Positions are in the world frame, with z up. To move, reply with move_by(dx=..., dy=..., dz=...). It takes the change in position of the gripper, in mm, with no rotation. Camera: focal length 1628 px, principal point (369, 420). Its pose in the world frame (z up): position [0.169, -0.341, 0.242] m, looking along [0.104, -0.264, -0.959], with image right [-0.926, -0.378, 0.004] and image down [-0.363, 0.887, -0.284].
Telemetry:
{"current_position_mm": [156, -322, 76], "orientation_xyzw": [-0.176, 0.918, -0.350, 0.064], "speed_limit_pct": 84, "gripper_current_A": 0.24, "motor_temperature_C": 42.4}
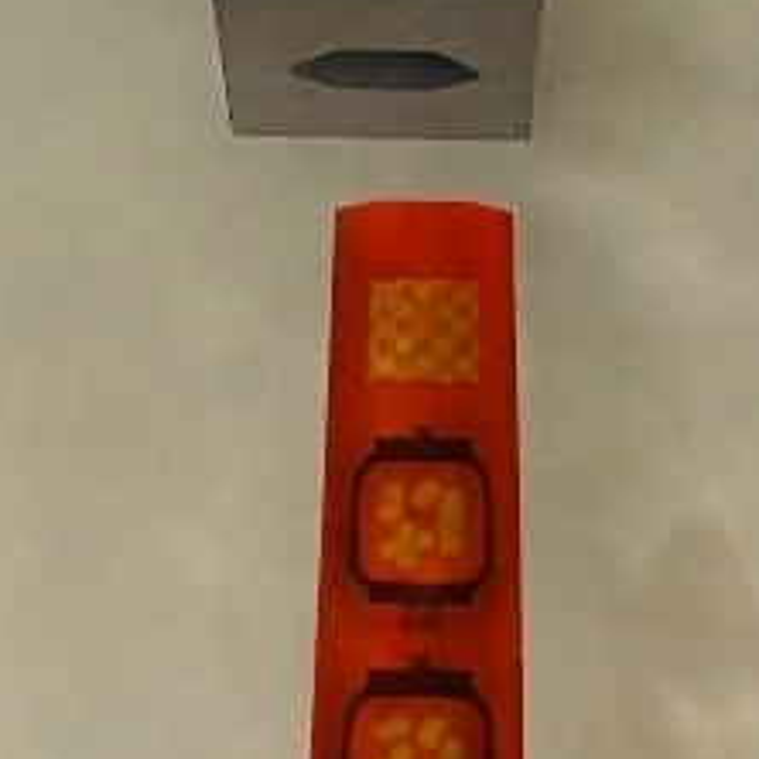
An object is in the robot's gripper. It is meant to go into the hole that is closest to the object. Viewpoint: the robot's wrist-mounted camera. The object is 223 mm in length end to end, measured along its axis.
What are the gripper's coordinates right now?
[156, -322, 76]

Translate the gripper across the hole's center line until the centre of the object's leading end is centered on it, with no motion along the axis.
move_by(dx=6, dy=0, dz=7)
